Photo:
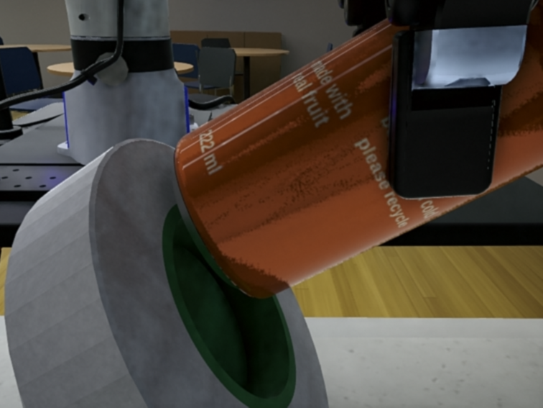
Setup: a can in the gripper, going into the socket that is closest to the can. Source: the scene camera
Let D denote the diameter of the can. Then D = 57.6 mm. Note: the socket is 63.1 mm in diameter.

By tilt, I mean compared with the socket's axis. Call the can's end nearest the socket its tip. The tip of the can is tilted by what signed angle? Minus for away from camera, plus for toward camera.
+3°
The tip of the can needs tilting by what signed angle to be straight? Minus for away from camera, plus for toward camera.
-3°
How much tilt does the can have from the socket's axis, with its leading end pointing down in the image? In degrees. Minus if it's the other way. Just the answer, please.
-3
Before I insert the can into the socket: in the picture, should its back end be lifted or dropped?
Lifted
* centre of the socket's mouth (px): [237, 298]
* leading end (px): [213, 223]
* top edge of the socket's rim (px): [190, 212]
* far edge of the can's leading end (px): [233, 218]
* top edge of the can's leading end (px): [181, 158]
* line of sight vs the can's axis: 72°
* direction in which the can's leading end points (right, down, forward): [-0.87, 0.45, 0.19]
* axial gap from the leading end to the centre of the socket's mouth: 5.0 mm
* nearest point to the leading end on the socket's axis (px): [249, 291]
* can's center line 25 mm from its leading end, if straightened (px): [278, 184]
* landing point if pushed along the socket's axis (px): [201, 231]
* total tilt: 4°
